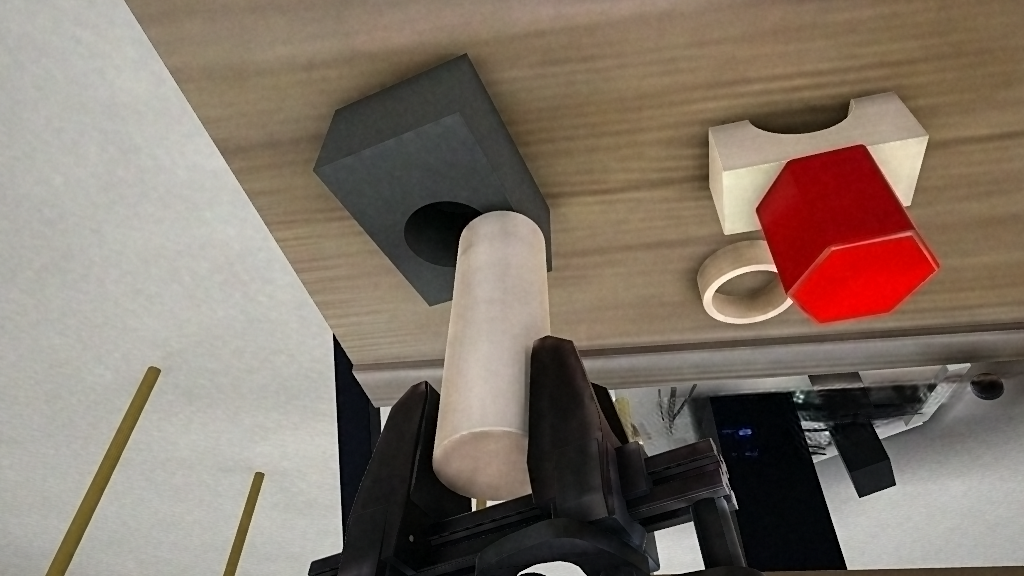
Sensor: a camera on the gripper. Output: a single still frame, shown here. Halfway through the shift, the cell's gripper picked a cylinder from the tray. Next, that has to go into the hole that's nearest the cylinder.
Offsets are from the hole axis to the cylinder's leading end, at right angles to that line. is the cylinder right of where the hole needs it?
yes

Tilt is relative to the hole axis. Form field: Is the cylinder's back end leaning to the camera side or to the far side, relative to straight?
The back end leans 8° to the camera side.

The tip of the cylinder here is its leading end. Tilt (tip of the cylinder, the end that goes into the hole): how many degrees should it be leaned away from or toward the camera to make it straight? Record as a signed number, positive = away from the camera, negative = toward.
-8°

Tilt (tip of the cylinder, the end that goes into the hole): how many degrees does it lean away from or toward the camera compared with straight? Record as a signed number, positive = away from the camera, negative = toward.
8°
